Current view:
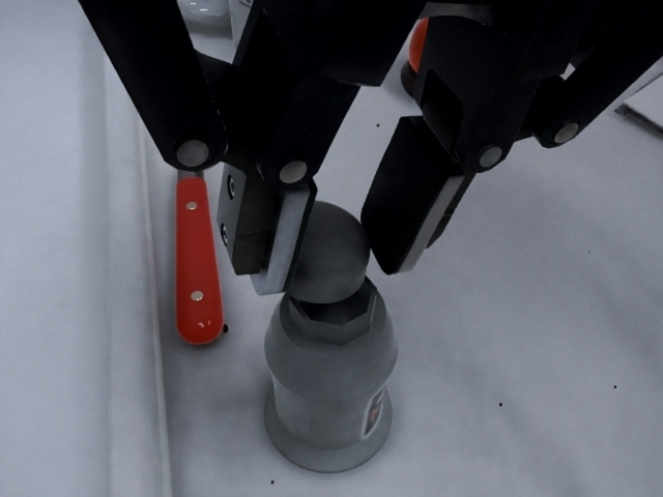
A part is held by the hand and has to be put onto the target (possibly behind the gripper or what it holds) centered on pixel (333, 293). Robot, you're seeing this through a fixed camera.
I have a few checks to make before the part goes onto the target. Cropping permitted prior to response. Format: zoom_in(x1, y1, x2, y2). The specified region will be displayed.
zoom_in(220, 180, 420, 380)
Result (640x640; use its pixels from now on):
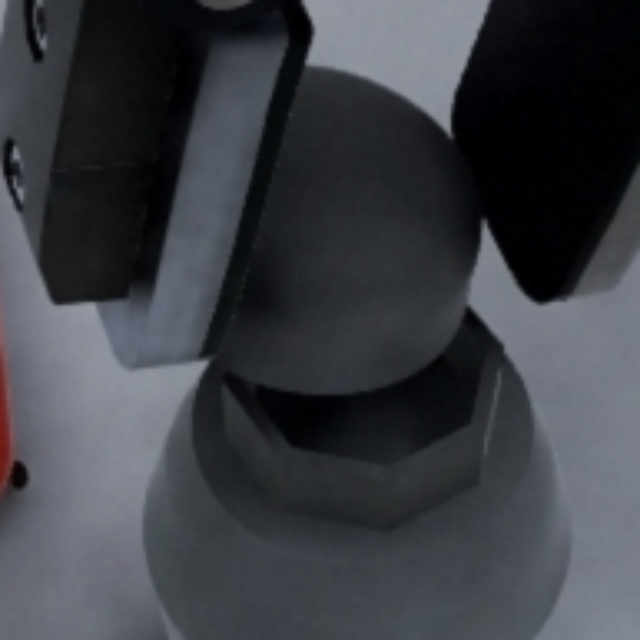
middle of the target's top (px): (365, 363)
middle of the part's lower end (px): (299, 249)
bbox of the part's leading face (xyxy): [123, 121, 468, 394]
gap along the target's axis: 6.1 mm
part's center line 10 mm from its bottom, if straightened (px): (300, 168)
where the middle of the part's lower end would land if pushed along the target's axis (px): (299, 296)

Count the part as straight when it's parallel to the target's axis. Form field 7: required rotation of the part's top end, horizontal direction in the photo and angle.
Left, 12°

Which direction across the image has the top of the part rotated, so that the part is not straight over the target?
Right

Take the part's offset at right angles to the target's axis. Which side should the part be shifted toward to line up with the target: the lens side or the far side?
the lens side

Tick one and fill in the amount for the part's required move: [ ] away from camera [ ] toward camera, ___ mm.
Toward camera, 7.2 mm
